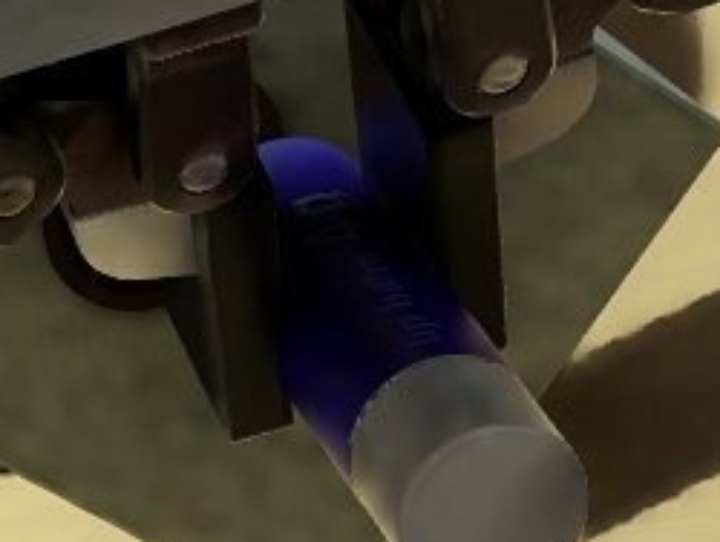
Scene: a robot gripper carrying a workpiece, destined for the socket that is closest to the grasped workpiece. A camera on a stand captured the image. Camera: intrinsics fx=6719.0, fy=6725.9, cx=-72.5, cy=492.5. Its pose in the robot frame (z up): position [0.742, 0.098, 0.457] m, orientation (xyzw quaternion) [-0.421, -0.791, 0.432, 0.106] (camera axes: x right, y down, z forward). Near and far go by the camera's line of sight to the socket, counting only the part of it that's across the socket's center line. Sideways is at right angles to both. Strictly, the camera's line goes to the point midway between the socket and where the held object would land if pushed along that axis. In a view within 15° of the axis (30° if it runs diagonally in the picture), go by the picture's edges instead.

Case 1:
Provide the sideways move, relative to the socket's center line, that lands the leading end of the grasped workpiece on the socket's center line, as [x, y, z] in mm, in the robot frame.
[8.5, -3.5, 6.0]
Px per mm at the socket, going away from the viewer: 7.5

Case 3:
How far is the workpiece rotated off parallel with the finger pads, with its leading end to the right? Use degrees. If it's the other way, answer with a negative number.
0
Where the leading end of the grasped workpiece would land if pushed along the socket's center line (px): (252, 196)
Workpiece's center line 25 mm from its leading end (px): (357, 326)

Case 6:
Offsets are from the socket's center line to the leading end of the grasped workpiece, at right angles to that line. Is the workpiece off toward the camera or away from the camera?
away from the camera

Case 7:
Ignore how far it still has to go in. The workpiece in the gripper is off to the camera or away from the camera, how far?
Away from the camera, 10 mm.
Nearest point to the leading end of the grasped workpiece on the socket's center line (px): (194, 213)

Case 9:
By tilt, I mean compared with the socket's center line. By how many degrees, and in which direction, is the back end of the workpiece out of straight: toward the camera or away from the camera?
13°, toward the camera

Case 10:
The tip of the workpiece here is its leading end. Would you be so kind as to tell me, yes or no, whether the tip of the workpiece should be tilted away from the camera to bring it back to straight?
No

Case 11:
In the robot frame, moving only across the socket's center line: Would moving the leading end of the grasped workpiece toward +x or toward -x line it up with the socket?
+x
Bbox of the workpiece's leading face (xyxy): [192, 135, 371, 307]
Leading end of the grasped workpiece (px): (282, 222)
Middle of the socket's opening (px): (164, 186)
